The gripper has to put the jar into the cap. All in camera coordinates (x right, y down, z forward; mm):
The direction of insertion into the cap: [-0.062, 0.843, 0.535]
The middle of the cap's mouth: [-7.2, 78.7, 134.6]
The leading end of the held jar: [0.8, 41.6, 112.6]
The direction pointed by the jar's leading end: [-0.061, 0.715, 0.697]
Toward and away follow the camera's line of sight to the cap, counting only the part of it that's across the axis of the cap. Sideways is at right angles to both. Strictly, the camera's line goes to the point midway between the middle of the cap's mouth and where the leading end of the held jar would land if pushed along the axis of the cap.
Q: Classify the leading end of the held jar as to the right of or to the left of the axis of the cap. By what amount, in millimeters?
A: 5.2 mm right

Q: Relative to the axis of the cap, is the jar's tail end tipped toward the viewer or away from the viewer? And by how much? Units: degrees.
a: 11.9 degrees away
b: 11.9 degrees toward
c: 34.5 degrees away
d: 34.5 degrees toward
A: b

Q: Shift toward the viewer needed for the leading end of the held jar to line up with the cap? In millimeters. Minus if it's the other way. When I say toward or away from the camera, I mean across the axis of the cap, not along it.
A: 1.6
